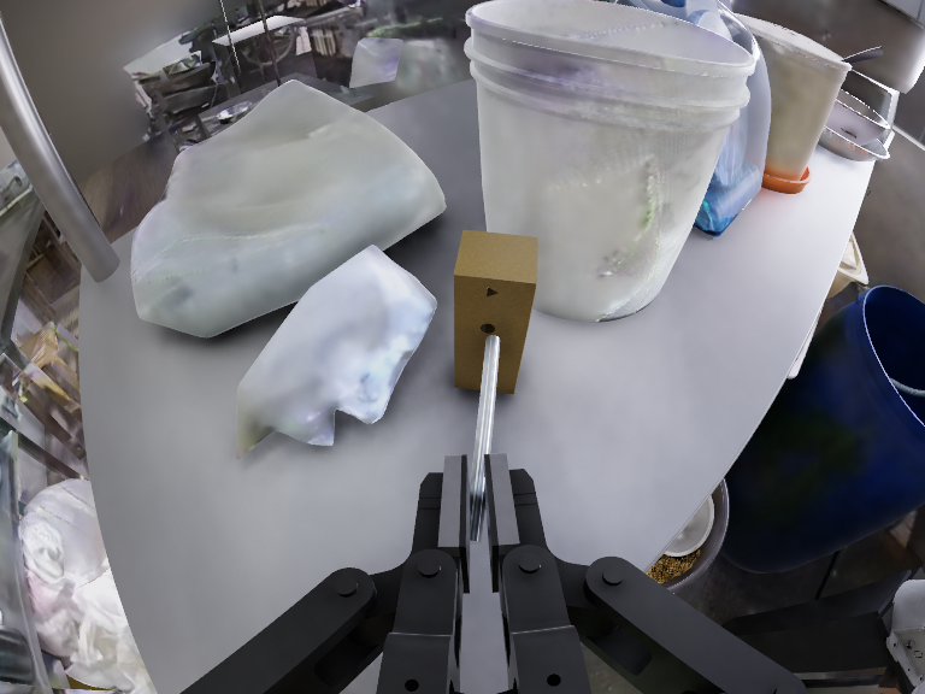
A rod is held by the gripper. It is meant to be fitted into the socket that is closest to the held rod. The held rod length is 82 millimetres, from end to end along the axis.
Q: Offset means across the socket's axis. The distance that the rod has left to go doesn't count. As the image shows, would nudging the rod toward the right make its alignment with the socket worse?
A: Yes
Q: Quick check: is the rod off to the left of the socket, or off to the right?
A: It's off to the right.
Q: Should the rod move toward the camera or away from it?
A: away
